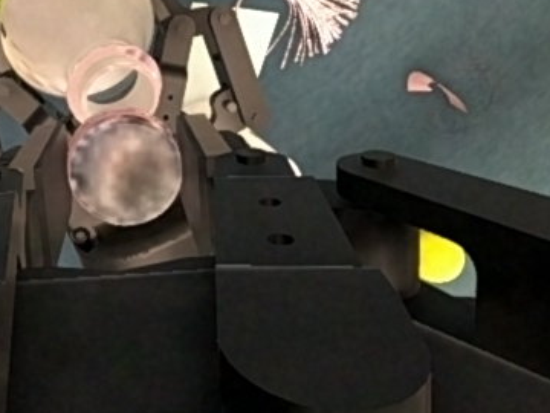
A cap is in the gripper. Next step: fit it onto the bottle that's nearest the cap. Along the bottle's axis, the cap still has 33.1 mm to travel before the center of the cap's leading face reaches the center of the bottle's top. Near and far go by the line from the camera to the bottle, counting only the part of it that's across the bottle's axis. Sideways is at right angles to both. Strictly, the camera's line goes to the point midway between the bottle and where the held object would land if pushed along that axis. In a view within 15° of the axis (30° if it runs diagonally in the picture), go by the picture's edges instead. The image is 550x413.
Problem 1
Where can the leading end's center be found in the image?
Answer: x=123, y=160
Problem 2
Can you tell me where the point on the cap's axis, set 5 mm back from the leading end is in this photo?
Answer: x=123, y=167
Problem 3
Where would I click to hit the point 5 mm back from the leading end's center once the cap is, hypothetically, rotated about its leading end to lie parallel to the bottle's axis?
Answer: x=127, y=172
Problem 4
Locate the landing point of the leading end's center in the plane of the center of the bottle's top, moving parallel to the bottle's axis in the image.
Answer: x=98, y=100
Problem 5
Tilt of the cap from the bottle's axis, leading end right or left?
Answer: Right
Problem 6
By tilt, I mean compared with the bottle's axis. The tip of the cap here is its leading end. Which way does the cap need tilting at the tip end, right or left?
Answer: Left
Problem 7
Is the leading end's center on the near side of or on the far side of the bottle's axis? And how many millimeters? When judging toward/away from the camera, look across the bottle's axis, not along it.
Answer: 3.0 mm to the near side
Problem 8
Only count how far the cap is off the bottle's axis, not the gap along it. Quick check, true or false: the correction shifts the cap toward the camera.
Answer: False
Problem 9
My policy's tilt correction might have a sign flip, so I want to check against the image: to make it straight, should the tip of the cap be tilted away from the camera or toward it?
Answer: The tip should be tilted toward the camera.
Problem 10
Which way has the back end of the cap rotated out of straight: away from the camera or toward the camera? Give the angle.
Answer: Toward the camera, 20°
